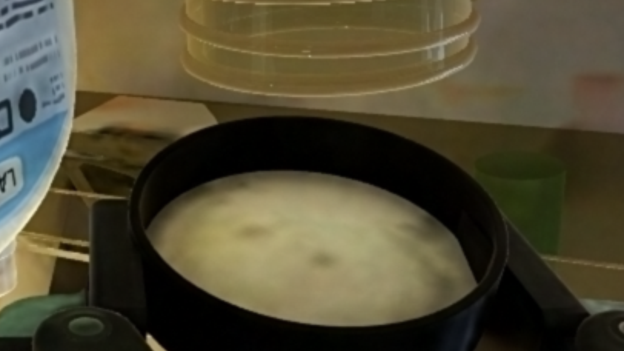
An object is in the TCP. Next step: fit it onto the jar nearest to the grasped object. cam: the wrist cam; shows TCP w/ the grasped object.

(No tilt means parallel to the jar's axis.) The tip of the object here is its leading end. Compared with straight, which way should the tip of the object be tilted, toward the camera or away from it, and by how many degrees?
Away from the camera, 12.7°

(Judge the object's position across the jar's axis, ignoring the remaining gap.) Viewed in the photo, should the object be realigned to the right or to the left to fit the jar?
Right

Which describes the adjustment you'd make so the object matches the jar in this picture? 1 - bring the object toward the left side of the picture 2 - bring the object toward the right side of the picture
2

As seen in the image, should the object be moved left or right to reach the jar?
Right

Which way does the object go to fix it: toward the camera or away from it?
Away from the camera, 27.3 mm.

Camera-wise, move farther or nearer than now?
Farther

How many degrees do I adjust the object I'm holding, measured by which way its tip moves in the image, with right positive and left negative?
-8.9°
